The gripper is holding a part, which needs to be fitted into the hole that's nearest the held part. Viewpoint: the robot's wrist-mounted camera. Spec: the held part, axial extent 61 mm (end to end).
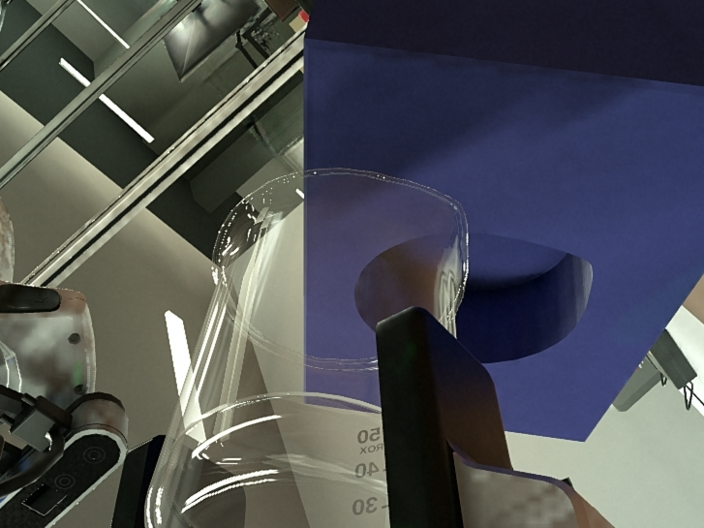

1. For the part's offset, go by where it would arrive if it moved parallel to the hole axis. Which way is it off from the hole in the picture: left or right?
Left
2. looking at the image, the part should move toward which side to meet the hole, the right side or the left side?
the right side
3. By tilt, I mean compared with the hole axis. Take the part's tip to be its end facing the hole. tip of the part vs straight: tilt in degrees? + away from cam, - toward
+15°
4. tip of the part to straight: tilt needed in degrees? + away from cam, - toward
-15°
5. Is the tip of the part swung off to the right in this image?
No.
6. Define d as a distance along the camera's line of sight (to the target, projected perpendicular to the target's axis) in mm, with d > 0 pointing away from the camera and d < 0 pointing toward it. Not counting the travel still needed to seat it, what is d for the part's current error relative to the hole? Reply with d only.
-19
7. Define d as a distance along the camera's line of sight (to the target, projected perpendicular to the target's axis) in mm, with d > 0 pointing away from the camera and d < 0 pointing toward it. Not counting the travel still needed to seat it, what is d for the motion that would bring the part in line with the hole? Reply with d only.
19
